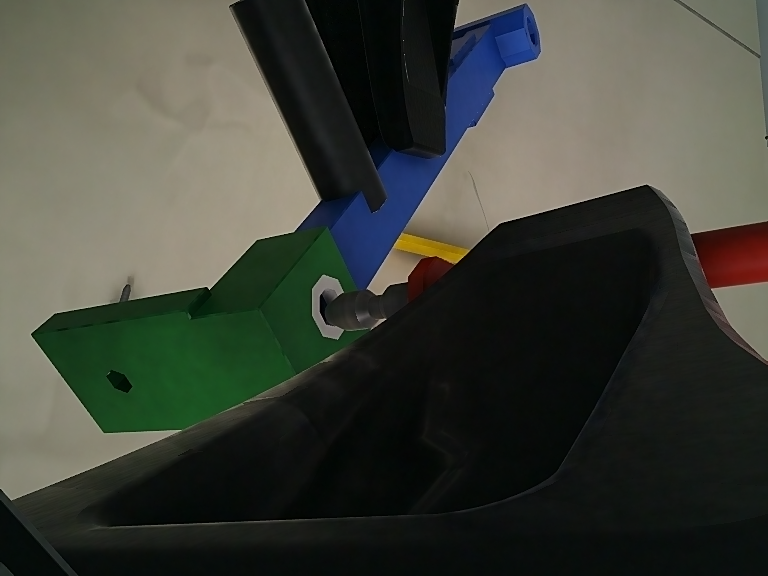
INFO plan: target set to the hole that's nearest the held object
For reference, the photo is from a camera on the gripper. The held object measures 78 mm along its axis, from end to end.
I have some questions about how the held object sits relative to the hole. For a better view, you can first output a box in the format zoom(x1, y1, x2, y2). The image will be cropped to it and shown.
zoom(140, 220, 410, 490)
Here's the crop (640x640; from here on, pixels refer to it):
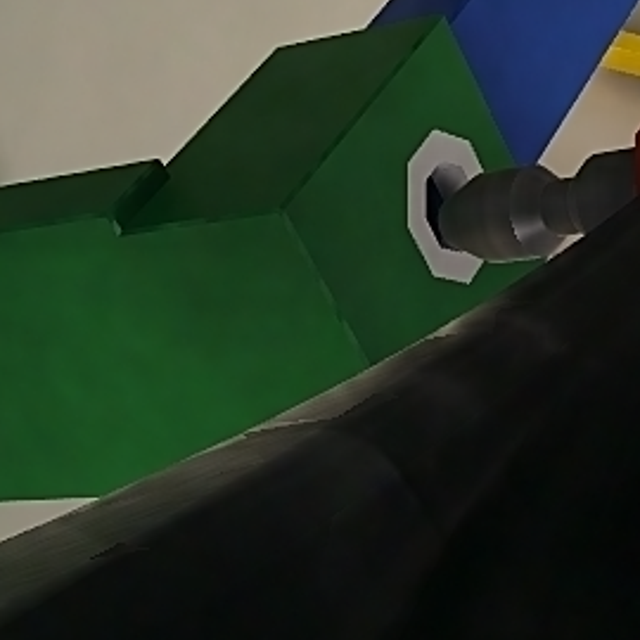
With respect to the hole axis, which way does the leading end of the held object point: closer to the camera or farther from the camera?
farther
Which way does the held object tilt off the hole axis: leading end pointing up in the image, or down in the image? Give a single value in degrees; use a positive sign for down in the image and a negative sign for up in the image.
0.7
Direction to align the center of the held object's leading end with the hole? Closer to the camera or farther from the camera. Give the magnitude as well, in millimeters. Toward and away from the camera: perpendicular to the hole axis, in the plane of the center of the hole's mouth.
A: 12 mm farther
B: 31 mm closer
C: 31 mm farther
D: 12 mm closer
A
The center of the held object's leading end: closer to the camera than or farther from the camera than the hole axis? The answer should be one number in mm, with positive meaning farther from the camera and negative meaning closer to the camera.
-12
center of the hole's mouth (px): (450, 206)
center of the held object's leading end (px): (451, 223)
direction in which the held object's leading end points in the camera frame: [-0.80, 0.13, 0.59]
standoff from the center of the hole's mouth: 8 mm
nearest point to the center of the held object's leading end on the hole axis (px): (541, 194)
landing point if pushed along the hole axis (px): (355, 235)
